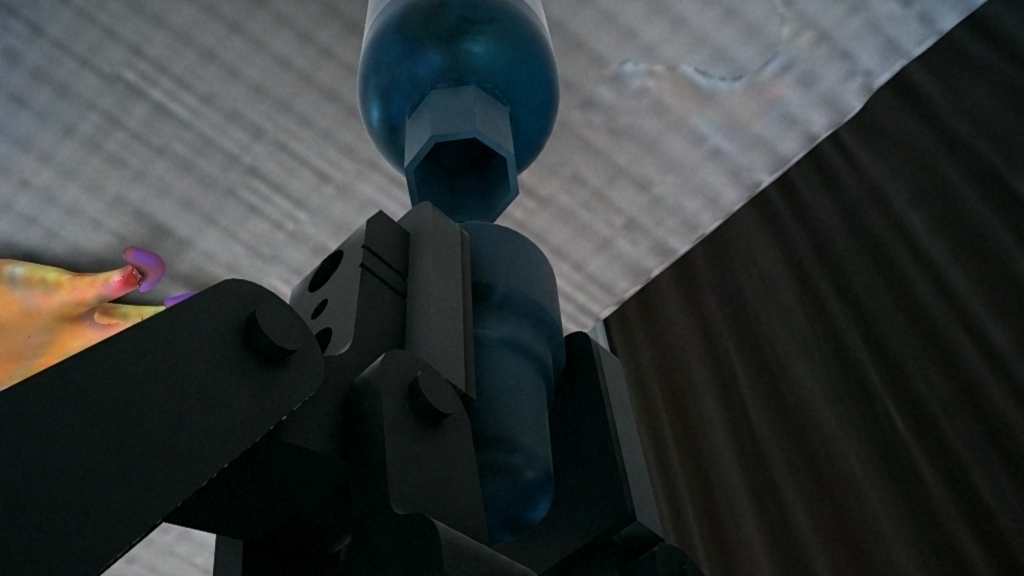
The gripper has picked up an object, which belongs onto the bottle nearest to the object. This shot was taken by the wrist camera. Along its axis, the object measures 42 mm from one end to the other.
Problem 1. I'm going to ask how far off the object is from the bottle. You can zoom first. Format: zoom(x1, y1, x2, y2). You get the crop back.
zoom(200, 36, 740, 576)
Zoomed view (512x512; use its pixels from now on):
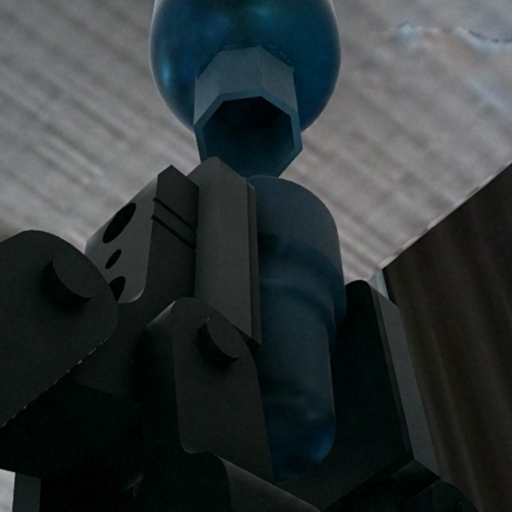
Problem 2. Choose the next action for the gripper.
Shift the object 1.2 mm left and 6.1 mm toward the camera. Then push it straight on.
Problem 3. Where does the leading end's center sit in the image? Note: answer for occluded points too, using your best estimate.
(262, 242)
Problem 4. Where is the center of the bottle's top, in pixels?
(249, 137)
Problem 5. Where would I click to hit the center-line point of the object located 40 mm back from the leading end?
(269, 433)
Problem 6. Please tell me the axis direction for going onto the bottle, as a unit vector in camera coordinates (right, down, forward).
[-0.06, -0.56, 0.83]
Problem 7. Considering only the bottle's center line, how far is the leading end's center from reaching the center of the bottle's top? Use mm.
22.7 mm
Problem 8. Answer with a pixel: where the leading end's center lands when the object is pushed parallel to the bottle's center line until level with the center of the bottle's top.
(257, 168)
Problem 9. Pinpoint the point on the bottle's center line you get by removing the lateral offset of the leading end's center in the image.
(252, 209)
